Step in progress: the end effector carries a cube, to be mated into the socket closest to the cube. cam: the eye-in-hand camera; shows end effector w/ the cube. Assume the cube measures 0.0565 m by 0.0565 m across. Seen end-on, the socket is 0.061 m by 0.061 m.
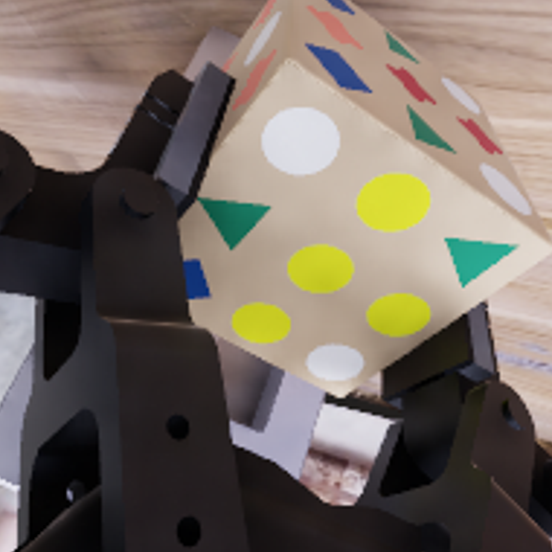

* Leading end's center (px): (247, 257)
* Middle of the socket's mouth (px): (210, 303)
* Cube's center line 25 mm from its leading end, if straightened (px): (275, 219)
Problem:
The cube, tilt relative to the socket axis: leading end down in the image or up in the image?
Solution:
Down
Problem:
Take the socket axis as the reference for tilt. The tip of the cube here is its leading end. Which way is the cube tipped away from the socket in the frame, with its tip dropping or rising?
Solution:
dropping
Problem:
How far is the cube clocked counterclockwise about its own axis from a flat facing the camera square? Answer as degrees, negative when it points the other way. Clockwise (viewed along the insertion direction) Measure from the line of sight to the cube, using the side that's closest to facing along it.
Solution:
23
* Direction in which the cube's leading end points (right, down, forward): [-0.56, 0.63, 0.54]
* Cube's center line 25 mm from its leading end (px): (309, 191)
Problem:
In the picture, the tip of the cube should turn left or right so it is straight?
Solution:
right
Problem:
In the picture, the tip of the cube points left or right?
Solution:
left
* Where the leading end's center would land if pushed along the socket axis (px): (213, 302)
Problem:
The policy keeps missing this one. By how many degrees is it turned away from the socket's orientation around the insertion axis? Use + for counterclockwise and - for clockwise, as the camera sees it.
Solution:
4°
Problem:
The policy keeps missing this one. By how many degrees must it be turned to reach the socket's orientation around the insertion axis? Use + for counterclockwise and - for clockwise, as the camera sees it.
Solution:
-4°
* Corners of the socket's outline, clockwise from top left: (163, 187), (322, 260), (263, 434), (77, 354)
